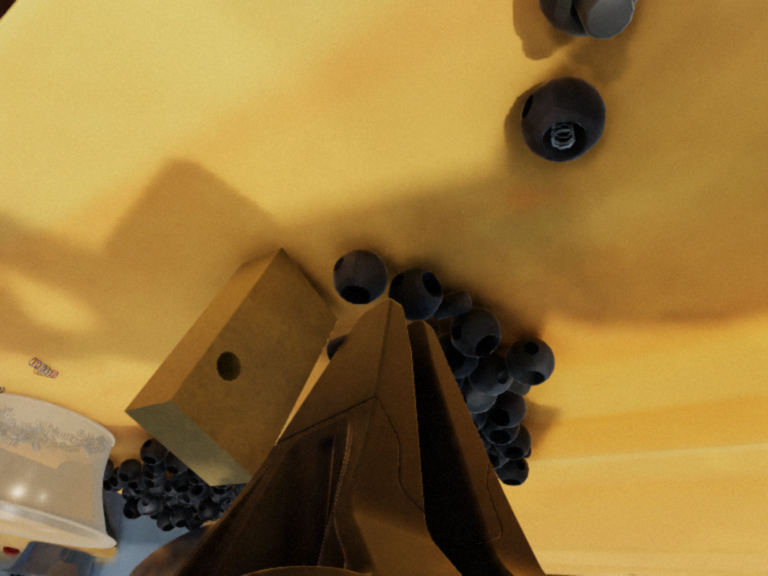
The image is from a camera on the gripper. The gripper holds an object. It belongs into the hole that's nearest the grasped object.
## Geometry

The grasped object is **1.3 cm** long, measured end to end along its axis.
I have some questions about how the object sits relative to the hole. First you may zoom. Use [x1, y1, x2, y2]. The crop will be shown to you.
[150, 230, 380, 460]
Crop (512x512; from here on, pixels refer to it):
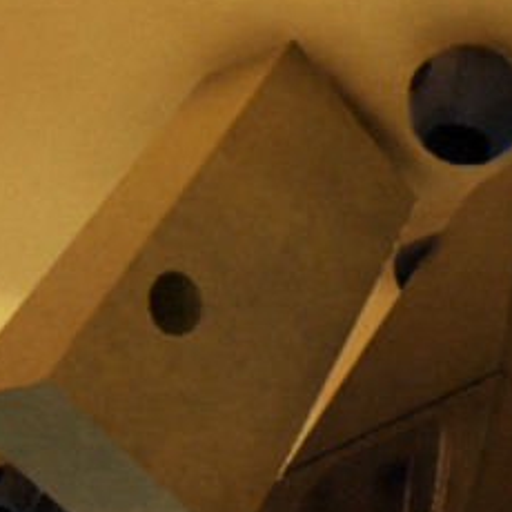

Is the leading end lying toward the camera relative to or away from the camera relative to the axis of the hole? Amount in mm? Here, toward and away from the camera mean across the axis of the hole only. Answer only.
away, 3.7 mm

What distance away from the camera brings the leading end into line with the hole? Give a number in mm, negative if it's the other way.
-3.7

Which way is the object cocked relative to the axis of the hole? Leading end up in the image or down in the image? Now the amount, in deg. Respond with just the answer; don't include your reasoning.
down, 5.1°

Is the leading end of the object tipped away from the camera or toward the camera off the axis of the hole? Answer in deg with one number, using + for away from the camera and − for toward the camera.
-3.9
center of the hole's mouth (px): [175, 303]
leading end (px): [413, 276]
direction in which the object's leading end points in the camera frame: [-0.82, 0.34, 0.46]
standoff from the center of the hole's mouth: 35.3 mm
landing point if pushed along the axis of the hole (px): [204, 325]
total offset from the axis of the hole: 5.3 mm
